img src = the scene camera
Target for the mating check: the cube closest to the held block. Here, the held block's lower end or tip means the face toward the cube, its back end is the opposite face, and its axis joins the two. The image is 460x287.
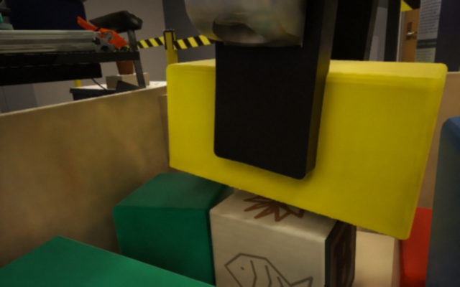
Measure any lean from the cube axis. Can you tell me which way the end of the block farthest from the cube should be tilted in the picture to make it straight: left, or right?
Left

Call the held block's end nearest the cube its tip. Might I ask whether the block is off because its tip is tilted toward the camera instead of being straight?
No

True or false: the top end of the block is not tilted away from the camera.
True

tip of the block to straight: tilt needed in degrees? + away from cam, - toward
-3°
